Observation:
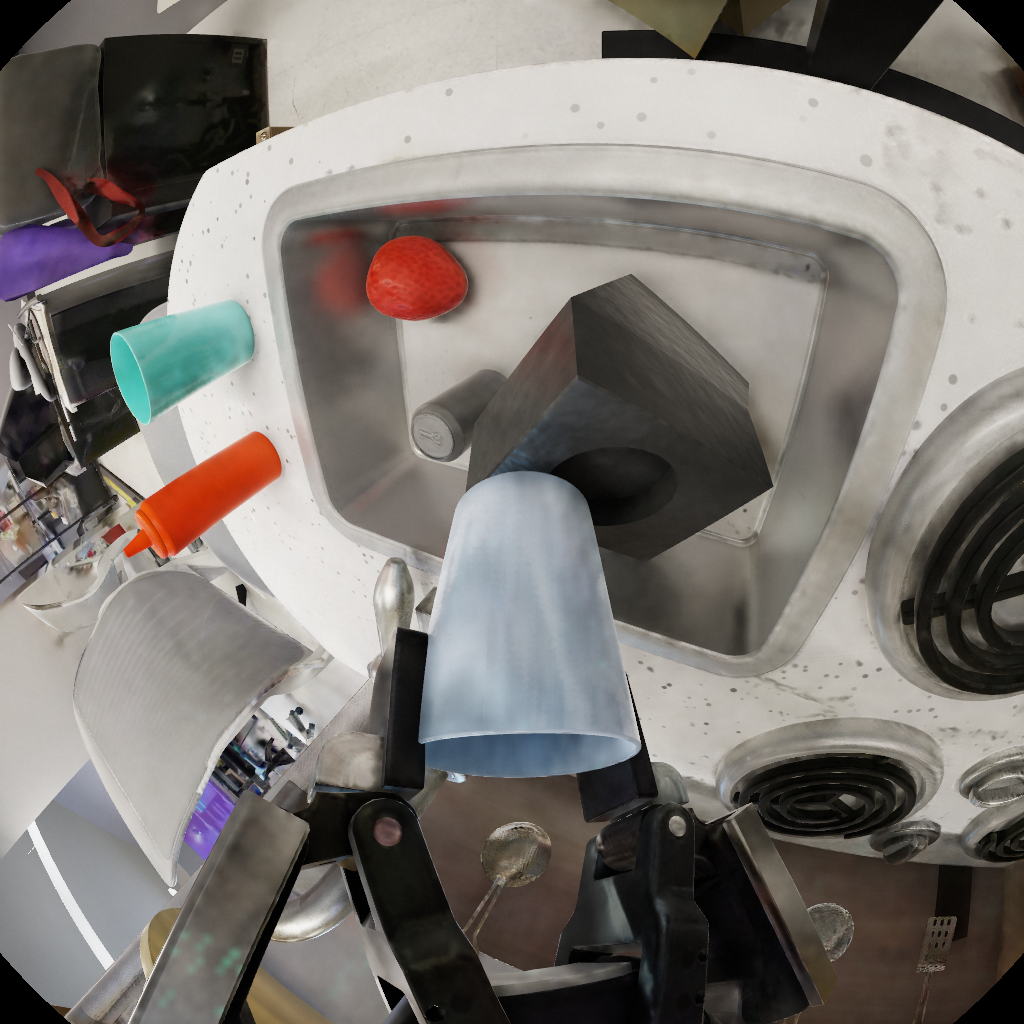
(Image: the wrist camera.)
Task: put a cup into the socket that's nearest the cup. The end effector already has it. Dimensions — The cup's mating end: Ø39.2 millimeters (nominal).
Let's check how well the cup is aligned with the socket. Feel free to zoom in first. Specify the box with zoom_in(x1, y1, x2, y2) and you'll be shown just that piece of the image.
zoom_in(220, 320, 770, 870)
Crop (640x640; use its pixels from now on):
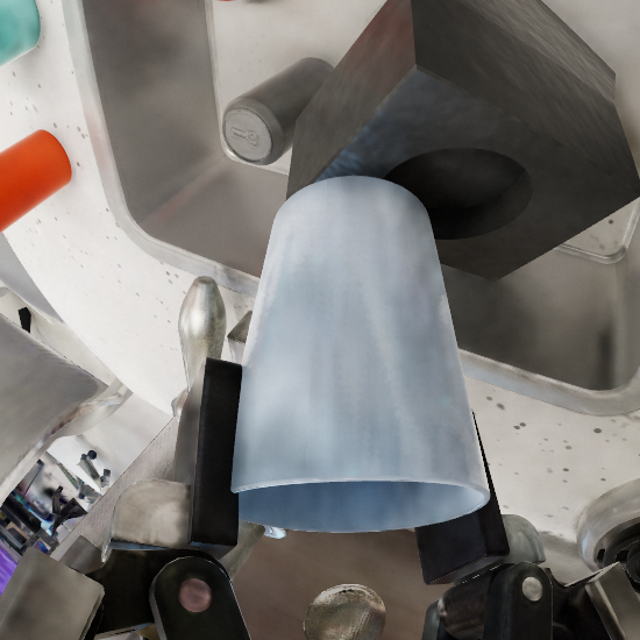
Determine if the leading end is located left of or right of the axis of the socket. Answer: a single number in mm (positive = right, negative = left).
-26
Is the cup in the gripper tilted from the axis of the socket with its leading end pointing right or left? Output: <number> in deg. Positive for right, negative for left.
-5
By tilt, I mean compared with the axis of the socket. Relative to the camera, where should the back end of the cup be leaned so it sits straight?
Away from the camera
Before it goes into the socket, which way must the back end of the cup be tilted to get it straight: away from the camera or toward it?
The back end must be tilted 10° away from the camera.
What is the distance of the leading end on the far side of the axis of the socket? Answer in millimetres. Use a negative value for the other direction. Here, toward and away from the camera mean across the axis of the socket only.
-6
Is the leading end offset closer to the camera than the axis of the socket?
yes
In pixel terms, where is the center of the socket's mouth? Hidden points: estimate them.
(454, 199)
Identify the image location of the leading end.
(351, 231)
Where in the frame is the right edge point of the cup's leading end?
(430, 224)
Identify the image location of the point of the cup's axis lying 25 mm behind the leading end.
(354, 320)
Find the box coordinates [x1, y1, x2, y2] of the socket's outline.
[375, 147, 533, 239]
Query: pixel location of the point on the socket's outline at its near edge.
(460, 147)
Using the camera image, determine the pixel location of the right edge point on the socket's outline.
(532, 197)
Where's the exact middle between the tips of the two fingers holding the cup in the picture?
(334, 393)
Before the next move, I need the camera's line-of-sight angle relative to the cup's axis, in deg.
49
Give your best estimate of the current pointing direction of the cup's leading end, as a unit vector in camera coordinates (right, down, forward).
[-0.01, -0.74, 0.67]
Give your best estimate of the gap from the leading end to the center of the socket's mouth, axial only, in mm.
13
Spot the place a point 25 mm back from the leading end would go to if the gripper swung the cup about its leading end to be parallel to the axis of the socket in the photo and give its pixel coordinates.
(347, 329)
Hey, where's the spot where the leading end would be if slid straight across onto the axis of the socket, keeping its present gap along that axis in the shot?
(458, 242)
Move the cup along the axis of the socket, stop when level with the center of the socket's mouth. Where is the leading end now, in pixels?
(353, 186)
